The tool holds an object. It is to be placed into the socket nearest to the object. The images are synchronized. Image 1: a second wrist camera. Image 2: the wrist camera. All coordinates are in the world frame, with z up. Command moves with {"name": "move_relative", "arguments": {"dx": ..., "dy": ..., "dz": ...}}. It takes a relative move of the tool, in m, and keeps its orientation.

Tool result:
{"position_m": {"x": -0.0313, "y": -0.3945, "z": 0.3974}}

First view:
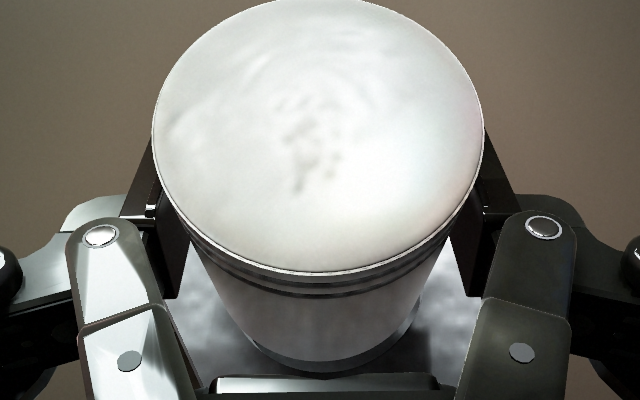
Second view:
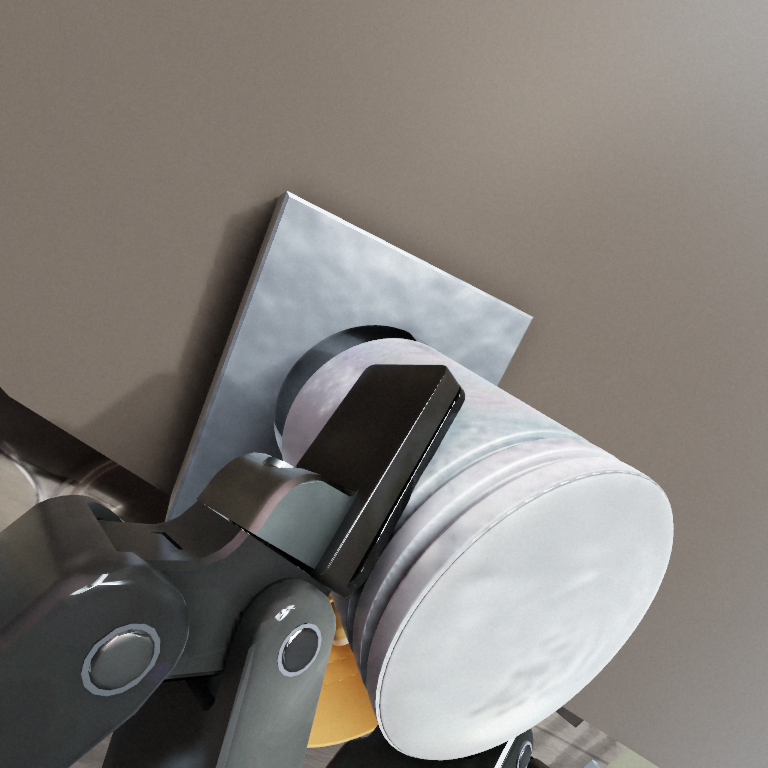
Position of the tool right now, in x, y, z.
{"x": -0.0313, "y": -0.3945, "z": 0.3974}
